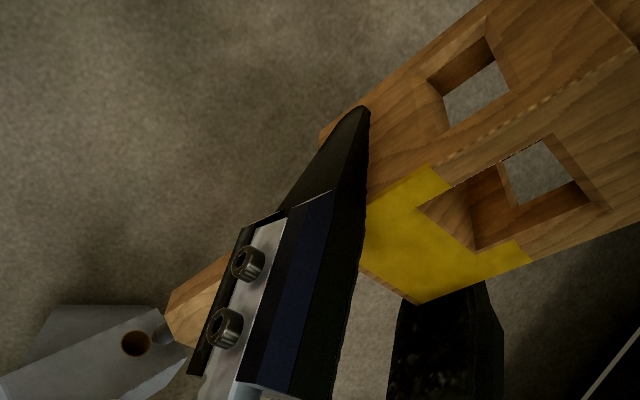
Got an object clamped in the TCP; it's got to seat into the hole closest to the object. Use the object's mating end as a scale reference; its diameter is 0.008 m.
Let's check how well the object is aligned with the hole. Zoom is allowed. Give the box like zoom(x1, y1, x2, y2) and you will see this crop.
zoom(100, 280, 210, 390)
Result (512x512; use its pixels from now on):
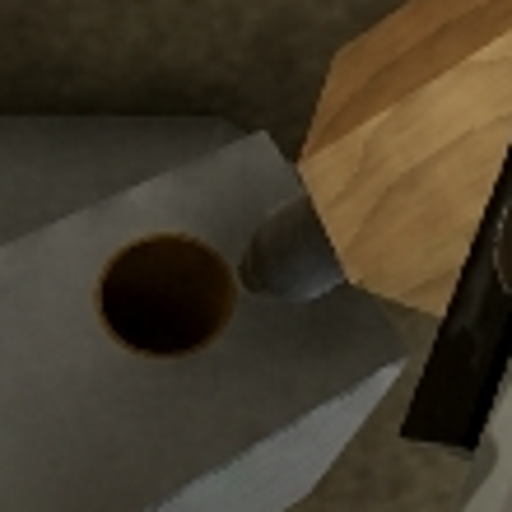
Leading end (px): [261, 271]
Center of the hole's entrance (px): [166, 294]
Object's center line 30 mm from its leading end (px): [443, 165]
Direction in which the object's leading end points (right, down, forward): [-0.69, 0.46, 0.56]
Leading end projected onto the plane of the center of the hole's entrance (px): [253, 285]
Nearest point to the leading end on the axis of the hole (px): [174, 280]
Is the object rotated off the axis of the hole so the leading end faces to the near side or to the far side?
Far side
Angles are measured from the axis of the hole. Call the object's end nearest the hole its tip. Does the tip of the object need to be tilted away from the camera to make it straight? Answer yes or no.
no
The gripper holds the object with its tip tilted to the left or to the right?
The tip is tilted to the left.
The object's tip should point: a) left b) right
b
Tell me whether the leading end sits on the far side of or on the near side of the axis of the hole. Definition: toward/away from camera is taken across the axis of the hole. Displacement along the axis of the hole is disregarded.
Far side
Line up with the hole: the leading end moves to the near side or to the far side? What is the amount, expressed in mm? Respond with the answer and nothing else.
Near side, 4.0 mm
